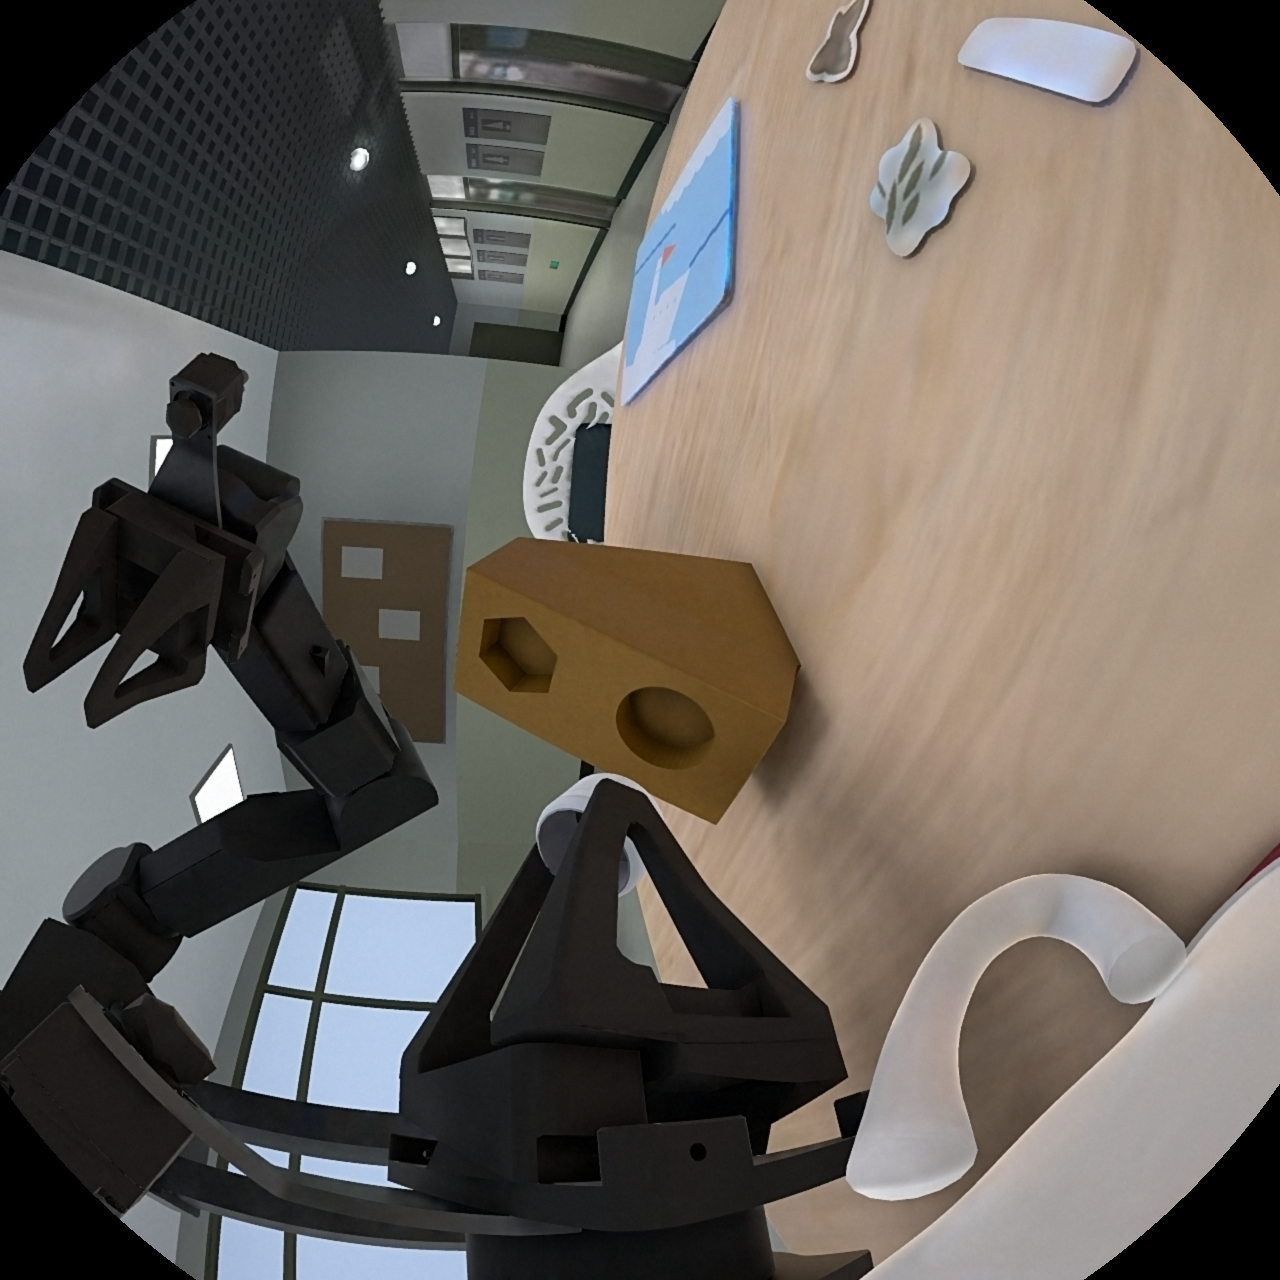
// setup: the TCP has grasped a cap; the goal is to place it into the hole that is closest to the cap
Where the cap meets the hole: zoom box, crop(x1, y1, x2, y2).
crop(510, 640, 800, 930)
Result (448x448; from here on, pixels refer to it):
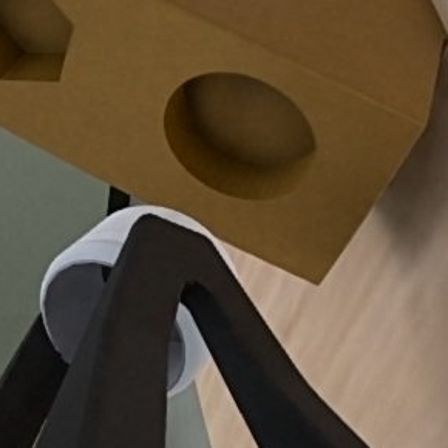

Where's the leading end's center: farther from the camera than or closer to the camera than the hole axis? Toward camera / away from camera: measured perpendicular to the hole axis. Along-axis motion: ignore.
farther

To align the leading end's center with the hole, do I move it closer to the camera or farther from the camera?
closer
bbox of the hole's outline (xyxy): [163, 72, 316, 199]
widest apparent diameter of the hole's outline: 160 px
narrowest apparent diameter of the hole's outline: 119 px
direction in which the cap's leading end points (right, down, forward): [0.42, -0.18, 0.89]
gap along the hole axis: 0.0360 m
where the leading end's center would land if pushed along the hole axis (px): [226, 164]

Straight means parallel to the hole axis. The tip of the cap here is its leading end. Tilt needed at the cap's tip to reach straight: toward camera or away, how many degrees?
Toward, 13°
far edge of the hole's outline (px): [212, 189]
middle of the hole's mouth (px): [238, 139]
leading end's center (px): [167, 277]

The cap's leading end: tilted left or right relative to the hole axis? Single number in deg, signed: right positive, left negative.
11

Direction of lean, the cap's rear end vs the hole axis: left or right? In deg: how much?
11 degrees left
